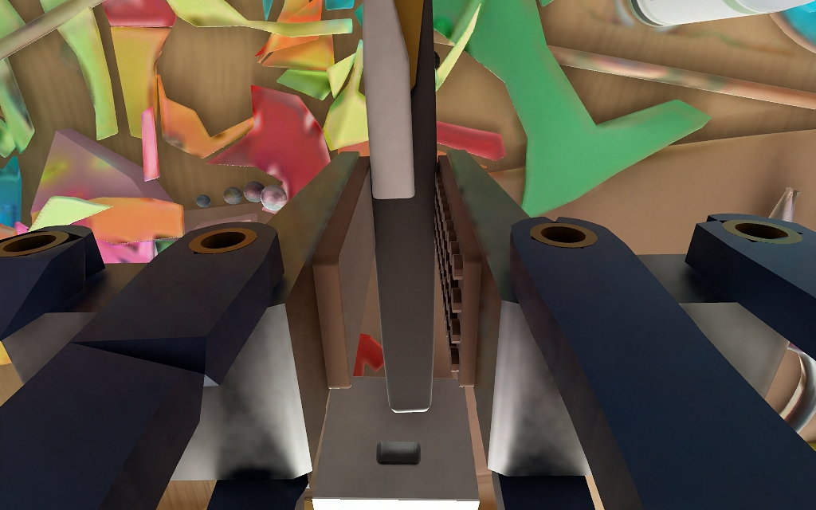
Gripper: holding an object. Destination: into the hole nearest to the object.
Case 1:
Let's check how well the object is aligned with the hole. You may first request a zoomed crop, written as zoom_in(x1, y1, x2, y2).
zoom_in(290, 260, 540, 510)
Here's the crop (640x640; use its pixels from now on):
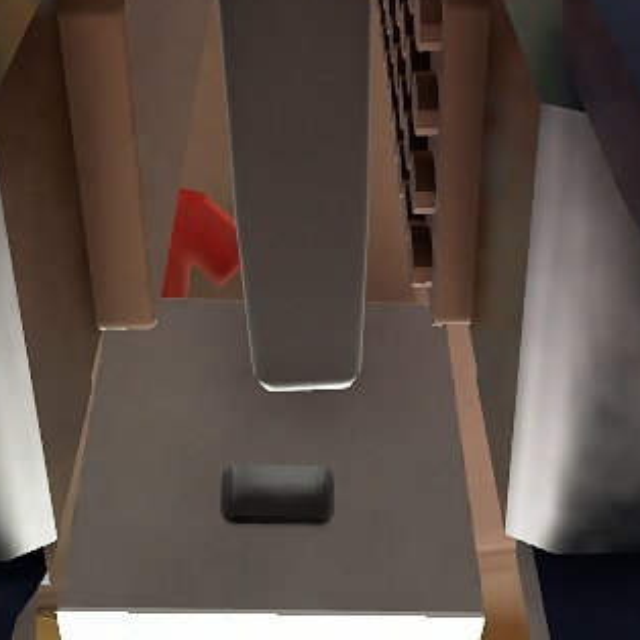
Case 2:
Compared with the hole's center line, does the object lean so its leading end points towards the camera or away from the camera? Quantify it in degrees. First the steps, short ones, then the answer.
Leading end at (307, 369)
50 mm back along its center line: (299, 134)
If it were straight, that would be at (323, 100)
The difference has a component of 32.7 px towards the camera
At about 5.95 px/mm, that's 32.7 / 5.95 = 5.5 mm
Its back end leans asin(5.5 / 50) = 6° that way, so its leading end points away from the camera
So: 6° away
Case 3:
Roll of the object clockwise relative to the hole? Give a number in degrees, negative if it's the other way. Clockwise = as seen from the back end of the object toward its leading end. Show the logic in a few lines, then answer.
Across its leading end, its midline runs from (258, 371) to (355, 368)
Matched to the hole, that would run from (258, 370) to (355, 369)
So it's rolled about 1° counterclockwise
So: -1
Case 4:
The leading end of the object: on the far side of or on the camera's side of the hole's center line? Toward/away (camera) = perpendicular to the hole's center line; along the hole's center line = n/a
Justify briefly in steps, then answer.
Leading end at (307, 369), hole at (277, 493)
Gap along the axis ≈ 24.7 mm
Pushed straight in, it lands at (301, 469)
Its miss has a component of 26.0 px away from the camera
Scale that way ≈ 6.19 px/mm
Offset = 26.0 / 6.19 = 4.2 mm
So: far side
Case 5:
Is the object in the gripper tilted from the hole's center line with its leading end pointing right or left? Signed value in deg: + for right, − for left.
+3
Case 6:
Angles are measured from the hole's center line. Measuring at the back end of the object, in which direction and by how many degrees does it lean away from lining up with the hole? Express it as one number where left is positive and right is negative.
+3°
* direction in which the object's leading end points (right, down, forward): [0.02, 0.75, 0.66]
